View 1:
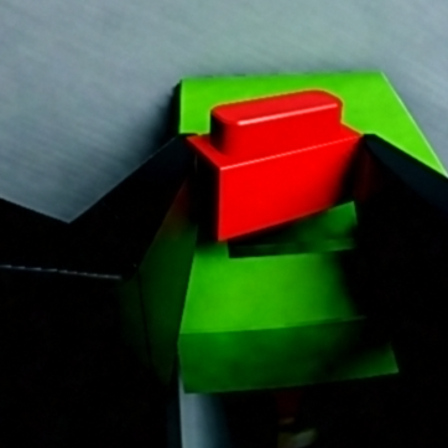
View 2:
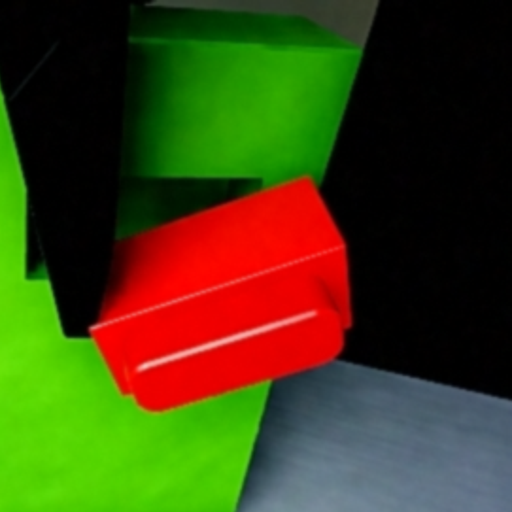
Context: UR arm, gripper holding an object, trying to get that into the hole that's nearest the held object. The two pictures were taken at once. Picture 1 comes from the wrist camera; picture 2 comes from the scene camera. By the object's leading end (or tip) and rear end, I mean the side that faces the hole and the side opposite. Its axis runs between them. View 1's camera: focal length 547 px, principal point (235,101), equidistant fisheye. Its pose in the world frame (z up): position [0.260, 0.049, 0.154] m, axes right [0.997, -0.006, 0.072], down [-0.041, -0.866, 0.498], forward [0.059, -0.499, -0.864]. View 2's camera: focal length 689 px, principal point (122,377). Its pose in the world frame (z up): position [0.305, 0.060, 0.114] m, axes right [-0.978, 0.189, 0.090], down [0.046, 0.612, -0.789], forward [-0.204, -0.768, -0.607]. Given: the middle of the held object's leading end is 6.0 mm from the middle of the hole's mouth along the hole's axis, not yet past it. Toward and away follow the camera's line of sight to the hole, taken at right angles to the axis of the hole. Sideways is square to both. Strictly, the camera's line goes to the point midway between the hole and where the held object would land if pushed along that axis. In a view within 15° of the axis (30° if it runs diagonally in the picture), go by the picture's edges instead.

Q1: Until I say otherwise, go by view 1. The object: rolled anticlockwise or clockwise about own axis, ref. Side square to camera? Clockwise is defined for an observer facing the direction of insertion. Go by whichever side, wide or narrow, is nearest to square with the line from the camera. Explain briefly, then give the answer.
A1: Across its leading end, its midline runs from (200,222) to (334,186)
Square to the camera, that would run from (194,198) to (351,207)
So it's rolled about 34° anticlockwise
So: anticlockwise
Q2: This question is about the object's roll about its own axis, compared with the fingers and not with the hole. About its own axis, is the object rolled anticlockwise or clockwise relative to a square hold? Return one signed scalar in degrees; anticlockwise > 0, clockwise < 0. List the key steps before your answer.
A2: Across its leading end, its midline runs from (200,222) to (334,186)
Square in the fingers, that would run from (193,202) to (349,203)
So it's rolled about 28° anticlockwise
So: 28
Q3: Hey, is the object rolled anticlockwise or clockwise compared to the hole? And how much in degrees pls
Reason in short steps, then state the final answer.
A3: Across its leading end, its midline runs from (200,222) to (334,186)
Matched to the hole, that would run from (193,205) to (348,201)
So it's rolled about 24° anticlockwise
So: 24 deg anticlockwise
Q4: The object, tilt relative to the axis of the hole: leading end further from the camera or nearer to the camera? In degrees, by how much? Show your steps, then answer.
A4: Leading end at (272,203)
20 mm back along its center line: (278,113)
If it were straight, that would be at (276,121)
The difference has a component of 9.6 px further from the camera
At about 2.79 px/mm, that's 9.6 / 2.79 = 3.4 mm
Its rear end leans asin(3.4 / 20) = 10° that way, so its leading end points nearer to the camera
So: 10 deg nearer
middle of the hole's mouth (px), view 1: (307,225)
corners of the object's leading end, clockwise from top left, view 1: (185,205), (315,172), (356,200), (218,242)
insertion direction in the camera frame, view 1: [0.01, 0.87, 0.50]
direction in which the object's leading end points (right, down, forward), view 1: [-0.02, 0.94, 0.34]
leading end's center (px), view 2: (202,254)
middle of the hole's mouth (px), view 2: (142,230)
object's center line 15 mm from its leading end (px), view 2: (226,326)
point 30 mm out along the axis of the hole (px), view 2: (198,348)
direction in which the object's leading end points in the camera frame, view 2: [-0.13, -0.74, 0.66]
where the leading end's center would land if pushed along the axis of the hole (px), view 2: (191,235)
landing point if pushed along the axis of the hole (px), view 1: (271,225)
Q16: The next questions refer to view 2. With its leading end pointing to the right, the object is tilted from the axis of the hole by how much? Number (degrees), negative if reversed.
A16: 7
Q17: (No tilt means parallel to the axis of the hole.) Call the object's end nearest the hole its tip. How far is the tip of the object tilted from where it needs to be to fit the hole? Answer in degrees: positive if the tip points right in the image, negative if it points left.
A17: +7°
